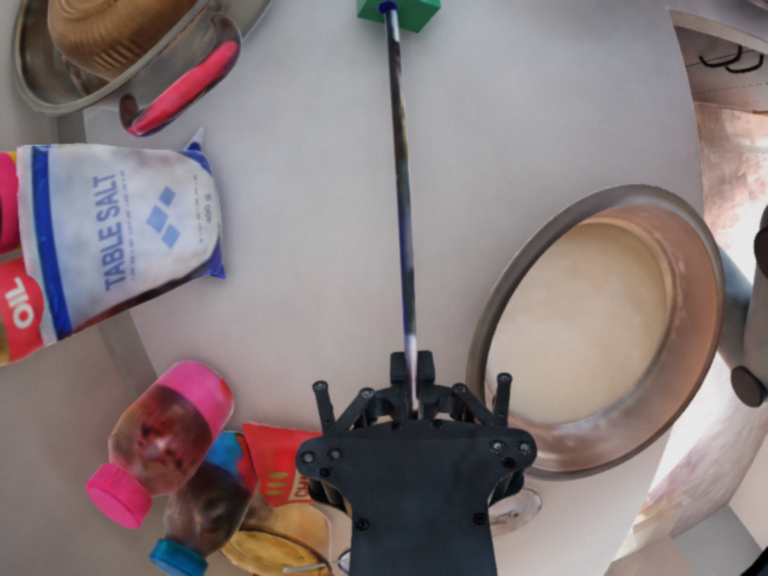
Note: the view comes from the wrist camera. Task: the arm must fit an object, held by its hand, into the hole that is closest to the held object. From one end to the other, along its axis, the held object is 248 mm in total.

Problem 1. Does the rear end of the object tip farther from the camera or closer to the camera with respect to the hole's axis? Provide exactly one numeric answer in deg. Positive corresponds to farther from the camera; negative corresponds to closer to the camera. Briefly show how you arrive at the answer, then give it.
Leading end at (390,12)
50 mm back along its center line: (395,70)
If it were straight, that would be at (396,69)
The difference has a component of 0.9 px farther from the camera
At about 1.0 px/mm, that's 0.9 / 1.0 = 0.9 mm
Its rear end leans asin(0.9 / 50) = 1° that way, so its leading end points closer to the camera
Final answer: 1

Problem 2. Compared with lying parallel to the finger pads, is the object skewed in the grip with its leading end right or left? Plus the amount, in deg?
0°

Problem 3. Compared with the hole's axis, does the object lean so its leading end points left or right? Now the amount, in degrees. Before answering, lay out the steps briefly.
Leading end at (390,12)
50 mm back along its center line: (395,70)
If it were straight, that would be at (396,69)
The difference has a component of 1.0 px left
At about 1.76 px/mm, that's 1.0 / 1.76 = 0.6 mm
Its rear end leans asin(0.6 / 50) = 1° that way, so its leading end points right
Final answer: Right, 1°

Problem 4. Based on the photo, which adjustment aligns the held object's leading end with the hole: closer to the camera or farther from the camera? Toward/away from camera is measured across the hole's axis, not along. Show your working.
Leading end at (390,12), hole at (387,7)
Gap along the axis ≈ 1.2 mm
Pushed straight in, it lands at (390,11)
Its miss has a component of 4.0 px farther from the camera
Scale that way ≈ 1.05 px/mm
Offset = 4.0 / 1.05 = 3.8 mm
Final answer: Closer
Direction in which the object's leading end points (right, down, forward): [-0.04, -1.00, 0.00]
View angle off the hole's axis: 42°
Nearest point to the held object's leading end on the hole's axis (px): (387,9)
